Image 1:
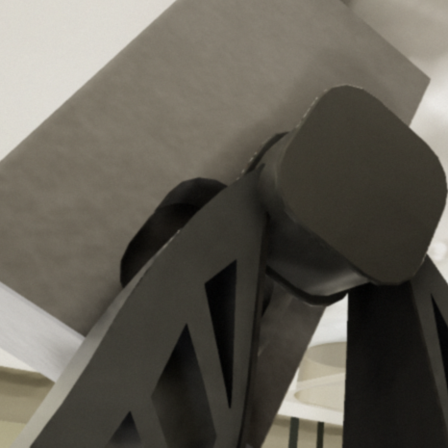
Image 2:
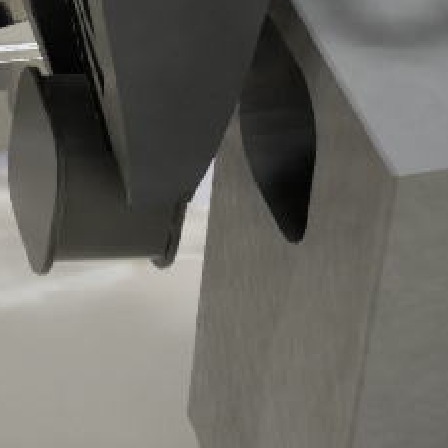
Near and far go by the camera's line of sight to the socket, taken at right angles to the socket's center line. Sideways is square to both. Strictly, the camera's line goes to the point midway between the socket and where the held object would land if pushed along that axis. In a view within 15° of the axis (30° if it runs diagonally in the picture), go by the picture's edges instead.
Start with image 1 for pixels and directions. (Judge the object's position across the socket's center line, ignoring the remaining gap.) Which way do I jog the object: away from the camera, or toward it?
toward
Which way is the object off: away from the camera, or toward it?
away
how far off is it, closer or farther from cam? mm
farther, 10.8 mm
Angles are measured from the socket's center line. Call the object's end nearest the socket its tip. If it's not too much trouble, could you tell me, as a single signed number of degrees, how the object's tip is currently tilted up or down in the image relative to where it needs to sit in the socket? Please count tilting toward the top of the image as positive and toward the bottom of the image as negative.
+4.4°
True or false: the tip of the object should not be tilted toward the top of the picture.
True
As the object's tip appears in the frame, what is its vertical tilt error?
Tip tilted up
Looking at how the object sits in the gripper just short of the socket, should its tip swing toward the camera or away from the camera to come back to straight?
Its tip should swing 3.6° toward the camera.
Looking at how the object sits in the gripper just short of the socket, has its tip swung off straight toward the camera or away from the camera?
Its tip has swung 3.6° away from the camera.
